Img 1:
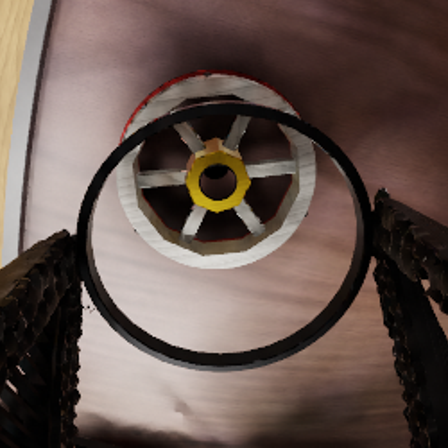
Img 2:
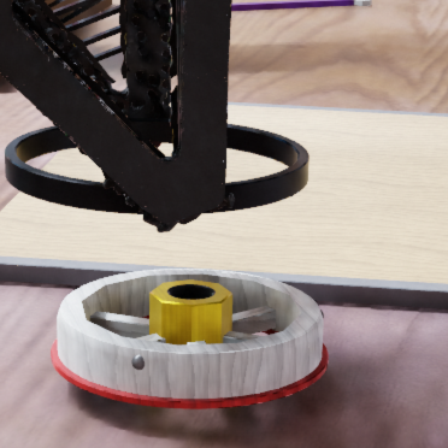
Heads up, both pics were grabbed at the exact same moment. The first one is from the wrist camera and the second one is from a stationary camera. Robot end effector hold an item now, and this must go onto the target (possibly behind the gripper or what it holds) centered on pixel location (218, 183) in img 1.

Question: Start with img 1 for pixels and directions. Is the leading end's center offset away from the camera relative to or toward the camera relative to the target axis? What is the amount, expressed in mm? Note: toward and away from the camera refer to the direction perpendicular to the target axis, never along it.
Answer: Away, 8.4 mm
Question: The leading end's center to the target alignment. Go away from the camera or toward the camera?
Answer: Toward
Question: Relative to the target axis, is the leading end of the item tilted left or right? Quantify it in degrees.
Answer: Right, 0.1°
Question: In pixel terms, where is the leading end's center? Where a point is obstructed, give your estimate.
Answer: (226, 247)
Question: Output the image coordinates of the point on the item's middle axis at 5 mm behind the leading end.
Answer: (227, 256)
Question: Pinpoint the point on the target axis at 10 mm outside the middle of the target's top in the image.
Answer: (219, 192)
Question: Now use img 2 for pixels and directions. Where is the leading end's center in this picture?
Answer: (157, 174)
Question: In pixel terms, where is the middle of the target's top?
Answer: (190, 291)
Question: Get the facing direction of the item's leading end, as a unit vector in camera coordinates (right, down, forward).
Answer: [-0.03, 0.93, 0.36]
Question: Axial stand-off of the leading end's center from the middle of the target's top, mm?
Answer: 29.7 mm
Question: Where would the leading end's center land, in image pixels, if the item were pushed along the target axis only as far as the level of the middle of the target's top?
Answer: (156, 292)
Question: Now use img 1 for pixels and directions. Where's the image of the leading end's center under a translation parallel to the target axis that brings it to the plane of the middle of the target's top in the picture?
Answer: (220, 208)
